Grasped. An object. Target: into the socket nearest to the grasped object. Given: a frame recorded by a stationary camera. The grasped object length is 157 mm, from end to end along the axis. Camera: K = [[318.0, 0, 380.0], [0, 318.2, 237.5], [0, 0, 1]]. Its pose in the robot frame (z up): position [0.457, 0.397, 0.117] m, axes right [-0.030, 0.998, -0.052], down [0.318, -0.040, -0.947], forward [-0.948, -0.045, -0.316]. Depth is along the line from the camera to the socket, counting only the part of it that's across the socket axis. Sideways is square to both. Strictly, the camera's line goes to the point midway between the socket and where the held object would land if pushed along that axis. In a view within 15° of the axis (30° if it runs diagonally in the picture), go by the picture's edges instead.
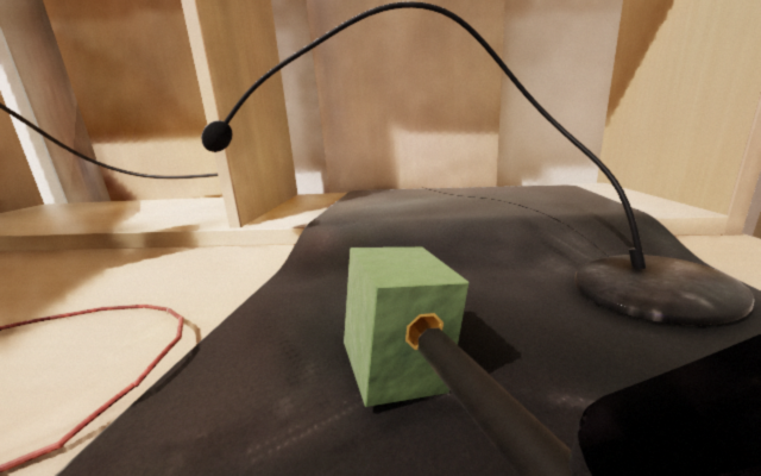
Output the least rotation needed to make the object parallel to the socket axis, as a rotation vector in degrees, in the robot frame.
[-3, 8, 1]

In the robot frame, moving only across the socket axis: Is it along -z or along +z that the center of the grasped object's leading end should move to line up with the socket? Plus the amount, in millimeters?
3.3 mm +z

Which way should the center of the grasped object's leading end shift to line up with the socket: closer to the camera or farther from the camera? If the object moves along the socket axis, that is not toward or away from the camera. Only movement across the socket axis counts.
closer

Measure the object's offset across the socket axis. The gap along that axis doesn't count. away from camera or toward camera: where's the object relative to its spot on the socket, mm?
away from camera, 3.5 mm

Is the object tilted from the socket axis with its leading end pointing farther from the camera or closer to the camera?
farther

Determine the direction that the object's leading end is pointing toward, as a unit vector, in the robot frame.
[-0.94, -0.30, -0.16]
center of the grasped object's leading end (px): (430, 341)
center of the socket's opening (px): (424, 331)
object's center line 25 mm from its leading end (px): (457, 370)
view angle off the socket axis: 42°
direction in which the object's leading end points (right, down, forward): [-0.27, -0.14, 0.95]
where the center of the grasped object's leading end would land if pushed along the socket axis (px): (427, 336)
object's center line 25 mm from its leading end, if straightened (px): (459, 378)
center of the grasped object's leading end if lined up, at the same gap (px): (427, 335)
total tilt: 9°
